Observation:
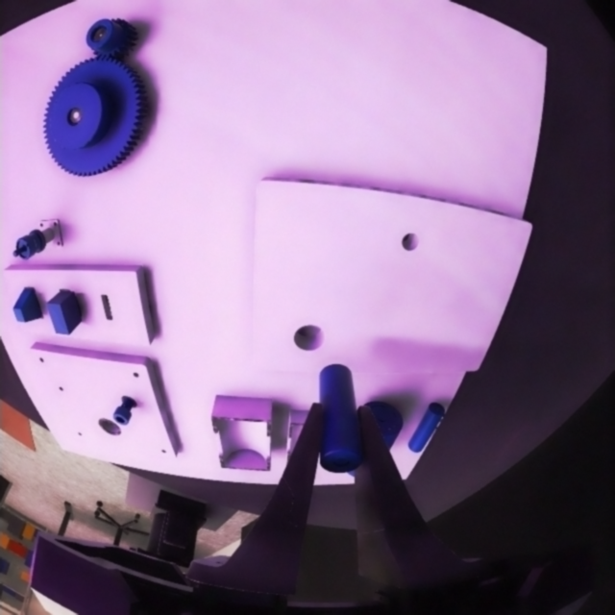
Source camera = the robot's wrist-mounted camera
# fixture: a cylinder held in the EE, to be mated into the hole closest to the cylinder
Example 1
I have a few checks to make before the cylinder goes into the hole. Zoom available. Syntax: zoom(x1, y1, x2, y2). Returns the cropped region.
zoom(240, 300, 440, 500)
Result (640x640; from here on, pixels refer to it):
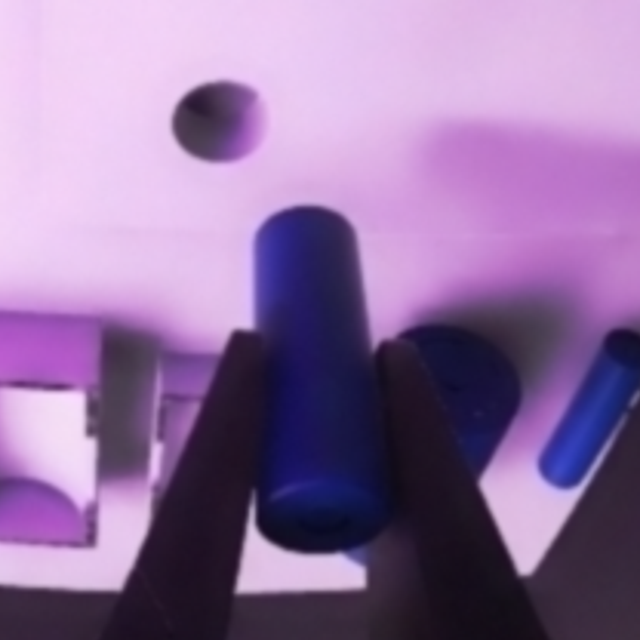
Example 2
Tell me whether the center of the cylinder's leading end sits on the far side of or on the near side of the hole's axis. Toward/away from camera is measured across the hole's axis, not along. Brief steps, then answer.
Leading end at (305, 244), hole at (222, 123)
Gap along the axis ≈ 29.2 mm
Pushed straight in, it lands at (284, 129)
Its miss has a component of 15.1 px to the far side
Scale that way ≈ 4.74 px/mm
Offset = 15.1 / 4.74 = 3.2 mm
=> Far side
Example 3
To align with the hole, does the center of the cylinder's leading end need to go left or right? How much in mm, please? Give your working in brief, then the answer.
Leading end at (305, 244), hole at (222, 123)
Gap along the axis ≈ 29.2 mm
Pushed straight in, it lands at (284, 129)
Its miss has a component of 60.7 px right
Scale that way ≈ 5.87 px/mm
Offset = 60.7 / 5.87 = 10.3 mm
=> Left, 10.3 mm
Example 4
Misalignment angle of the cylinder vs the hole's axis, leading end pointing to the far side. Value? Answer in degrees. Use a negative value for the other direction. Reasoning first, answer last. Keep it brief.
Leading end at (305, 244)
30 mm back along its center line: (316, 397)
If it were straight, that would be at (332, 401)
The difference has a component of 6.2 px to the near side
At about 4.8 px/mm, that's 6.2 / 4.8 = 1.3 mm
Its tail end leans asin(1.3 / 30) = 2° that way, so its leading end points to the far side
=> 2
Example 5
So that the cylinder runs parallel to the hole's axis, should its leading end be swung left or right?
Left
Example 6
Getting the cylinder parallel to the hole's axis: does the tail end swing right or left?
Right
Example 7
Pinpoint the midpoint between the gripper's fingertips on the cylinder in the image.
(307, 349)
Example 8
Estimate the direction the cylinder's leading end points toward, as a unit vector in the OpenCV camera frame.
[0.02, -0.47, 0.88]
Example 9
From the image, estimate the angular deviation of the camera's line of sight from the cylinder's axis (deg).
41 degrees
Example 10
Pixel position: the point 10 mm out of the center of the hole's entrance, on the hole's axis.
(225, 159)
